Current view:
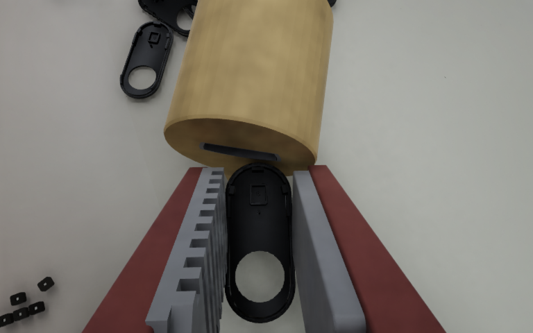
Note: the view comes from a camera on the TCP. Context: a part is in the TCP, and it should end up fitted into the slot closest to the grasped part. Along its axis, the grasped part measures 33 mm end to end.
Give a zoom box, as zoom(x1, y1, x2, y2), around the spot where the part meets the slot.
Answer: zoom(70, 23, 380, 333)
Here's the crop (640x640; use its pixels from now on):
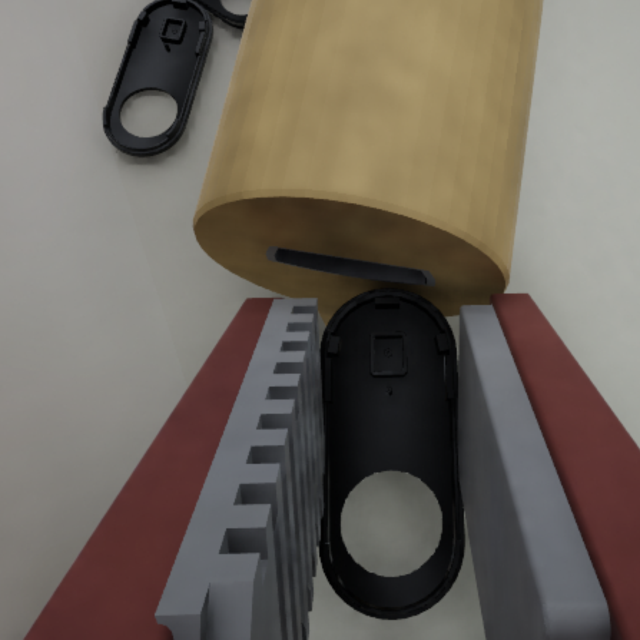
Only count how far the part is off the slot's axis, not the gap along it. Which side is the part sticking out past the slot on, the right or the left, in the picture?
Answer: right
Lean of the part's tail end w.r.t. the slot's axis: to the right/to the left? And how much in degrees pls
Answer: Right, 10.6°
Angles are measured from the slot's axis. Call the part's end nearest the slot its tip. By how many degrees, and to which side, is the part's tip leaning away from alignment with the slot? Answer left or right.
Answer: 10.6 degrees, left
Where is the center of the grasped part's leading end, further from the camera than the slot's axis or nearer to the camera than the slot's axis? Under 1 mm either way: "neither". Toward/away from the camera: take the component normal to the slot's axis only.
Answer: Further
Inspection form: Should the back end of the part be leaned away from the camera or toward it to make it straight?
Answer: The back end should be leaned 2.4° toward the camera.
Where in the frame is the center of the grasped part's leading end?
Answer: x=387, y=287
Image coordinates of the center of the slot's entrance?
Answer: x=350, y=268
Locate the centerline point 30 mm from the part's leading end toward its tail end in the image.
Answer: x=392, y=589
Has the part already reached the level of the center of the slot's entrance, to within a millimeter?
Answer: Yes
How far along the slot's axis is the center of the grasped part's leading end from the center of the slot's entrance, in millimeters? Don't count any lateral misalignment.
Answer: 0 mm
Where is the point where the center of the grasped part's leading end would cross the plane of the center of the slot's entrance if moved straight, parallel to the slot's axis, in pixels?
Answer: x=387, y=285
